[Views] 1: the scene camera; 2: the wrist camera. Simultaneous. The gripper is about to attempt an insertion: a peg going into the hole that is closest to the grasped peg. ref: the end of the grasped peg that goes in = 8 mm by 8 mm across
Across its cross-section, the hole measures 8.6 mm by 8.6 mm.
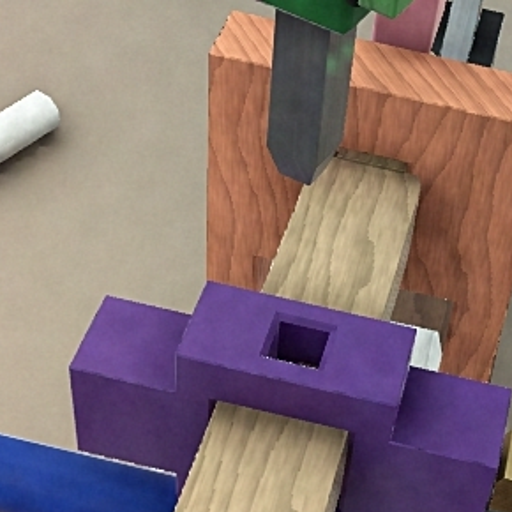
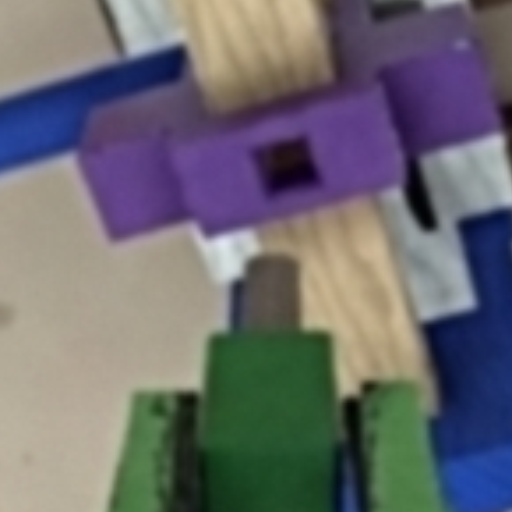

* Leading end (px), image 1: (302, 171)
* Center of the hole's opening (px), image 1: (299, 340)
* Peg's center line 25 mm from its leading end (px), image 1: (317, 14)
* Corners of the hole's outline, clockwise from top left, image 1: (278, 314), (333, 327), (320, 367), (263, 354)
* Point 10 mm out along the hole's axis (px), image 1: (303, 296)
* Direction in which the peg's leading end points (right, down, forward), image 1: [-0.13, 0.64, 0.76]
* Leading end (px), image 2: (272, 267)
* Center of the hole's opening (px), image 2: (287, 167)
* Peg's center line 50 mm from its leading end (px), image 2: (271, 489)
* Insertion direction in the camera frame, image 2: [-0.02, -0.50, 0.87]
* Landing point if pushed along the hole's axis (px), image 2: (275, 166)
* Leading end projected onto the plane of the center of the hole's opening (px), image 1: (288, 334)

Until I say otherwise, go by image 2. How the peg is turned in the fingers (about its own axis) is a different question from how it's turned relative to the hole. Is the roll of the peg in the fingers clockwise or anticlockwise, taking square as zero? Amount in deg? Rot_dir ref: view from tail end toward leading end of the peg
Anticlockwise, 1.2°

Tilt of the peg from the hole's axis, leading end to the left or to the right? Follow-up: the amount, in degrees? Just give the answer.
Left, 0.4°

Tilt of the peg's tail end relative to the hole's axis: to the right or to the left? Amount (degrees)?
Right, 0.4°

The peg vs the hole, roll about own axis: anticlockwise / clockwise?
Clockwise

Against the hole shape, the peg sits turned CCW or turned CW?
CW

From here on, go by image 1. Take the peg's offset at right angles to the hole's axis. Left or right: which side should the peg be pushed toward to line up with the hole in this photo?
right

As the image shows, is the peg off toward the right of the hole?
No
